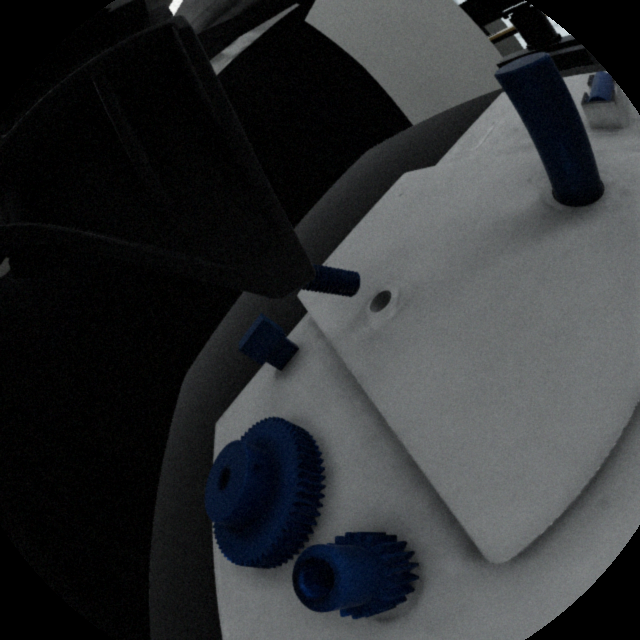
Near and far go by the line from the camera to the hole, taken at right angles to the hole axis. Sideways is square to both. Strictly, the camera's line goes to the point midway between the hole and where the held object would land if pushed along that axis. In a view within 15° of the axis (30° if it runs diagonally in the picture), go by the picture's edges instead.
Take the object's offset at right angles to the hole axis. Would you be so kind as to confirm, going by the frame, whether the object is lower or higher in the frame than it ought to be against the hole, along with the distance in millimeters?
Lower, 2.0 mm
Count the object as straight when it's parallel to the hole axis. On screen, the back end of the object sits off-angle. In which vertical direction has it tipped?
Down
